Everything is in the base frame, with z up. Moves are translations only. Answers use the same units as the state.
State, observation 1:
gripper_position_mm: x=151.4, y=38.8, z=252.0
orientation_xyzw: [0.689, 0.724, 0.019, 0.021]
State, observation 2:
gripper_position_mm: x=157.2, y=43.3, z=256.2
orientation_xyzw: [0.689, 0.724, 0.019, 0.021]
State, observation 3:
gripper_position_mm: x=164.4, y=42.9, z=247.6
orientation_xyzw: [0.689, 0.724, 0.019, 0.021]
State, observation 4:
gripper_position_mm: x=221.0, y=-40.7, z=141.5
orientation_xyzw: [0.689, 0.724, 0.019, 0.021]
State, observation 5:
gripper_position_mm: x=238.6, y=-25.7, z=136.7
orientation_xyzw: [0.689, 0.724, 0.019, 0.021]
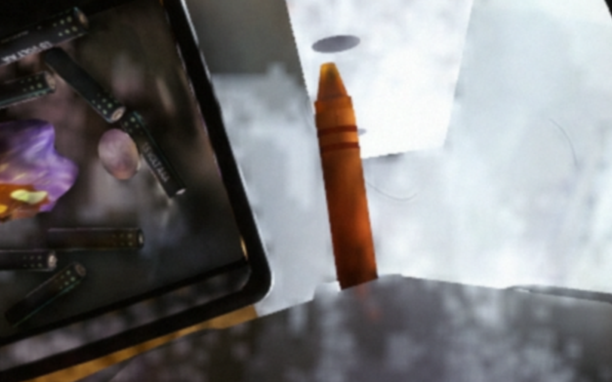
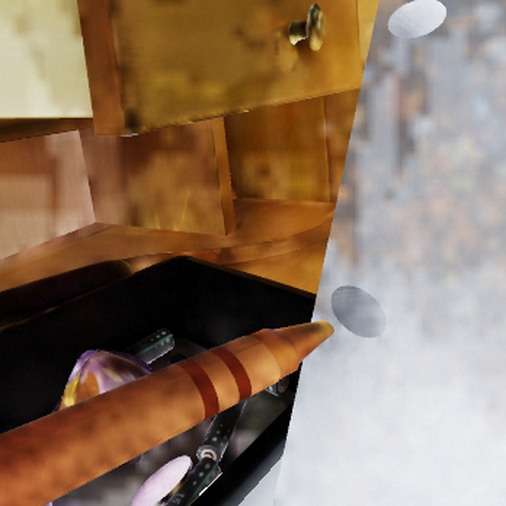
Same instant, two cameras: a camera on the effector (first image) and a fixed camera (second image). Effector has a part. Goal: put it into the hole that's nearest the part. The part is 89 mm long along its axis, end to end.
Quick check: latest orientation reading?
[0.689, 0.724, 0.019, 0.021]
